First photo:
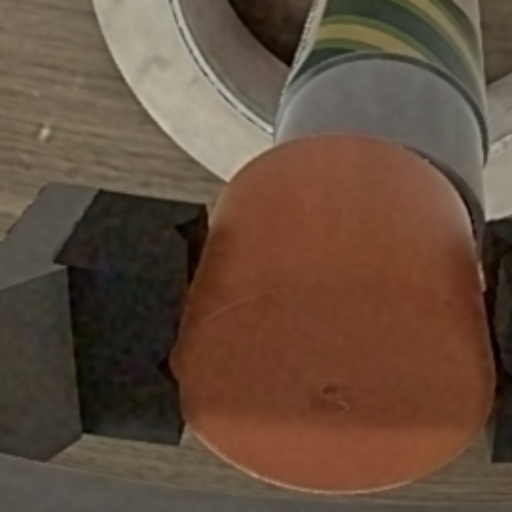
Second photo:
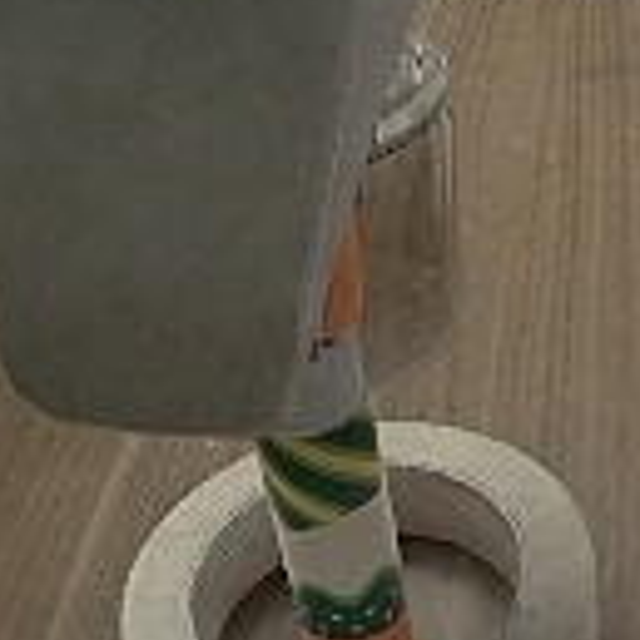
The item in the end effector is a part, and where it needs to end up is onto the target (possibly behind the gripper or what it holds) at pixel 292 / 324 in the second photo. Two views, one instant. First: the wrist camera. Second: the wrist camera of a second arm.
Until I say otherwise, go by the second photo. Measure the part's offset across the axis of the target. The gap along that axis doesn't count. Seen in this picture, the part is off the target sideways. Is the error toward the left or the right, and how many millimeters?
Toward the right, 1.4 mm
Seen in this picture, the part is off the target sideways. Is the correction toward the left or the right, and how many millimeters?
Toward the left, 1.4 mm
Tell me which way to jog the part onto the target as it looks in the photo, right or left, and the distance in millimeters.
Left, 1.4 millimeters
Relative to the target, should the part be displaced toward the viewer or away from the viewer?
Toward the viewer
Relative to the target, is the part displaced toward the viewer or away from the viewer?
Away from the viewer
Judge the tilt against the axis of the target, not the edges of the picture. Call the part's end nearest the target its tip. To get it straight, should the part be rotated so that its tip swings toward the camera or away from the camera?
Toward the camera
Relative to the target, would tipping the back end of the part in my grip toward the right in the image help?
No
